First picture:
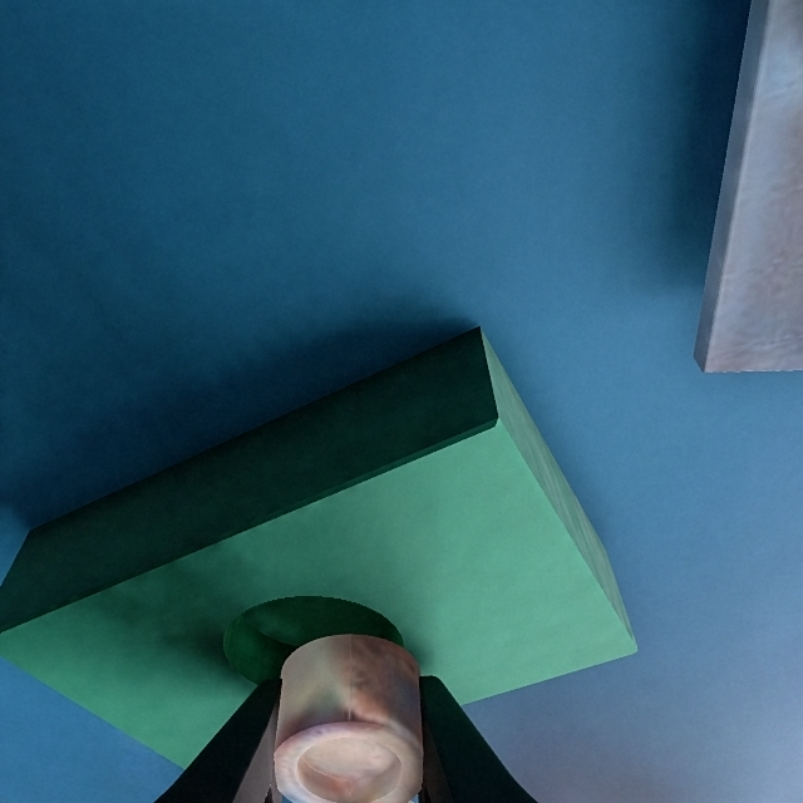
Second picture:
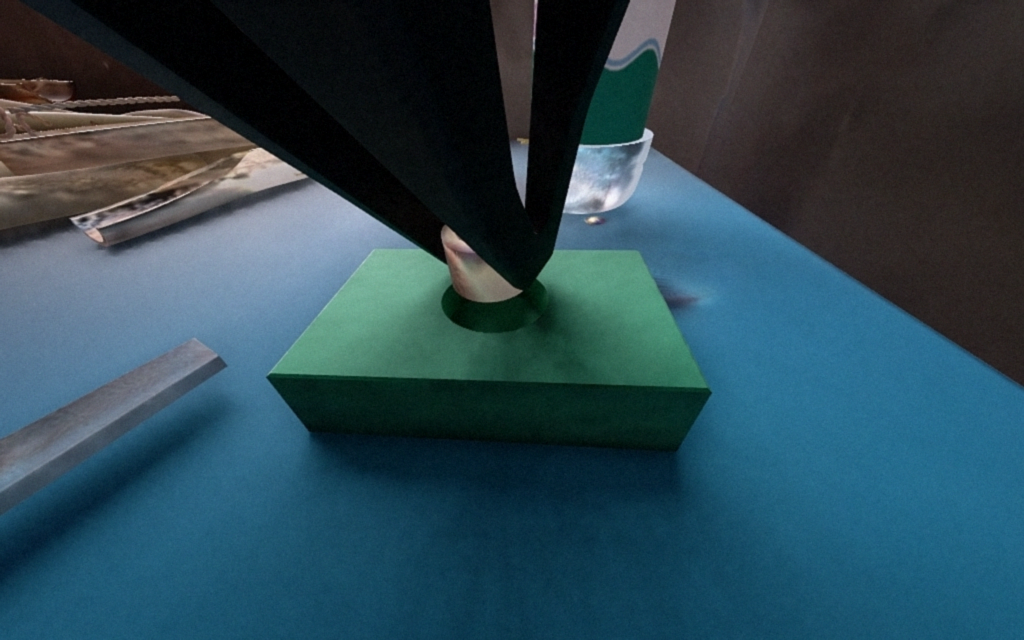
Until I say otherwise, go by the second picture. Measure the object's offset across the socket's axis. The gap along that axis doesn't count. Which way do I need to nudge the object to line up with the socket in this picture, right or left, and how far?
Right, 0.6 mm
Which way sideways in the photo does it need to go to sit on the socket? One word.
right
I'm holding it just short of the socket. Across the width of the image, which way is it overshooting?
To the left.
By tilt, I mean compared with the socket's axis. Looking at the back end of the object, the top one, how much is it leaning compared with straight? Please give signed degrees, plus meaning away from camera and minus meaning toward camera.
-3.7°
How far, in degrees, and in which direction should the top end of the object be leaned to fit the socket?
3.6° to the right
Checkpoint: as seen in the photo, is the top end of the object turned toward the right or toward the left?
left
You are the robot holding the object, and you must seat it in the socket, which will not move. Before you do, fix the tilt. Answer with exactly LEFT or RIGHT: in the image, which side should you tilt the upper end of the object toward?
RIGHT
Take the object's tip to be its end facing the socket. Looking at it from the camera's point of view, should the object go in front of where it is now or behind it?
front
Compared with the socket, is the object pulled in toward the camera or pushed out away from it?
Pushed out
